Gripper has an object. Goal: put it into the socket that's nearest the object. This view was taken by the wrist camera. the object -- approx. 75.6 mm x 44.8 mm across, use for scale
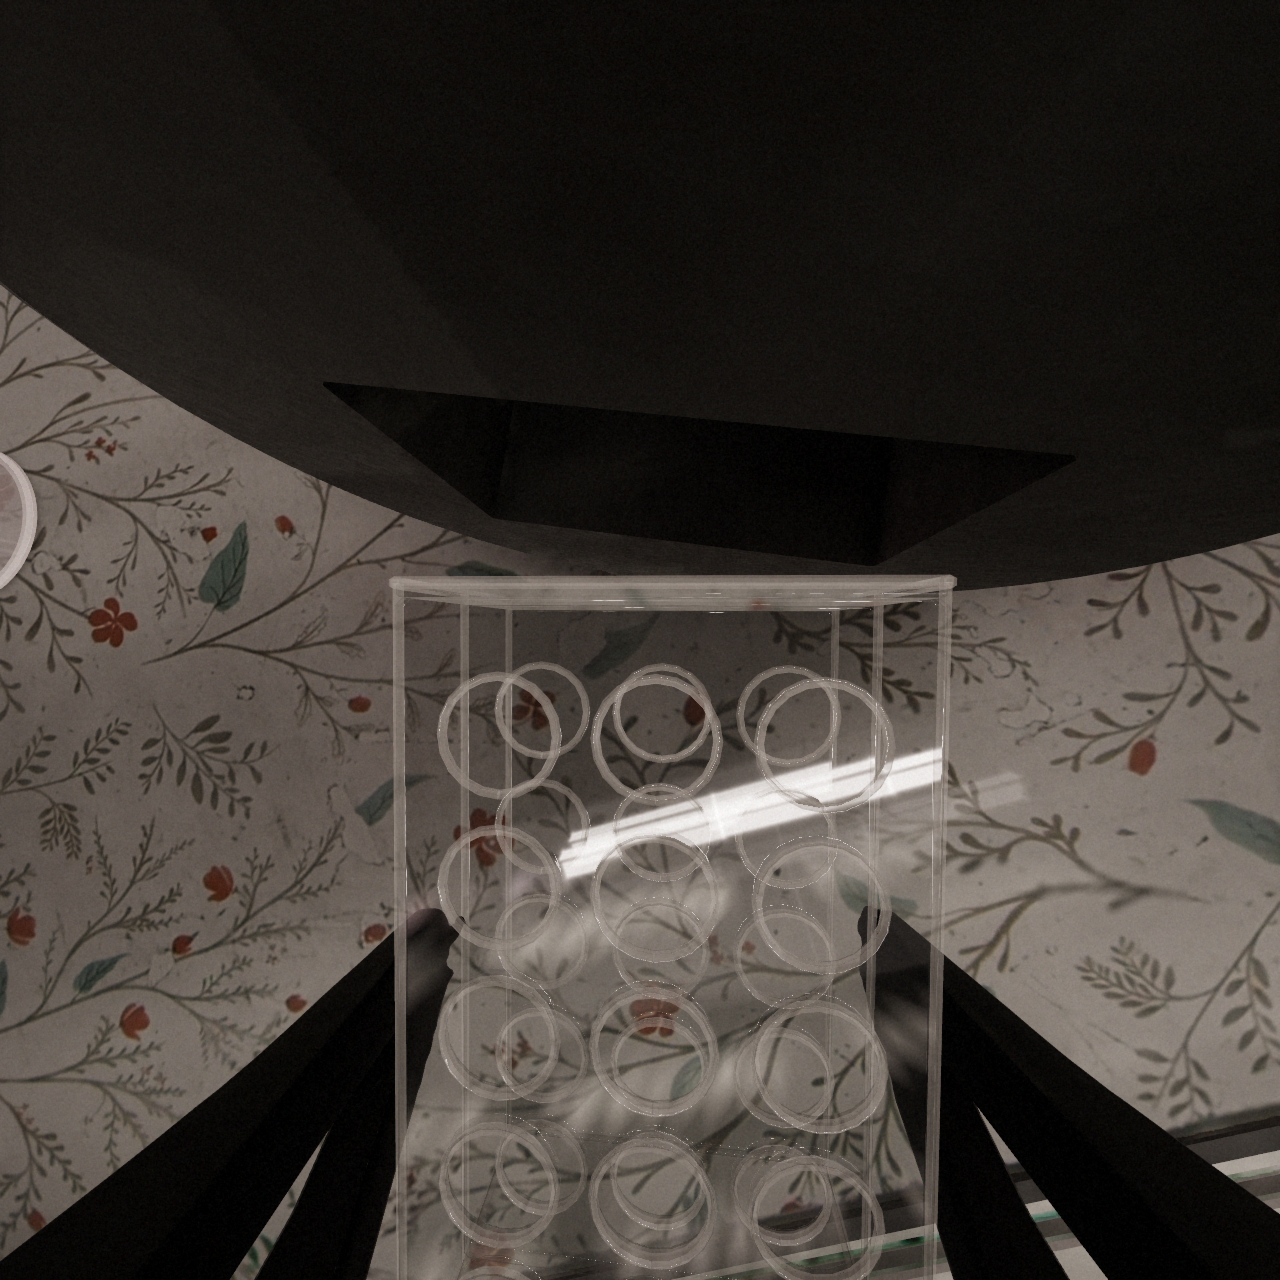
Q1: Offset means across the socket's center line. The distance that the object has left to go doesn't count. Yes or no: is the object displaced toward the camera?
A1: No
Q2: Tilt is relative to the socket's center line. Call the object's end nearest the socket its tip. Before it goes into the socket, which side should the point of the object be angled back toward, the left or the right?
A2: It should be angled back toward the right.
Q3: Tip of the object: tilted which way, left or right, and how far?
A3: 8° to the left
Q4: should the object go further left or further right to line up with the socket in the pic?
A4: further left
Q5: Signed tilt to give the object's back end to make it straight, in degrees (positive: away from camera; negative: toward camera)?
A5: -4°
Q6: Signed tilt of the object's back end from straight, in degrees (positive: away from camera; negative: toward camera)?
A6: +4°
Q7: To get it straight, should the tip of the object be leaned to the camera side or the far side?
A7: Lean it 4° to the far side.
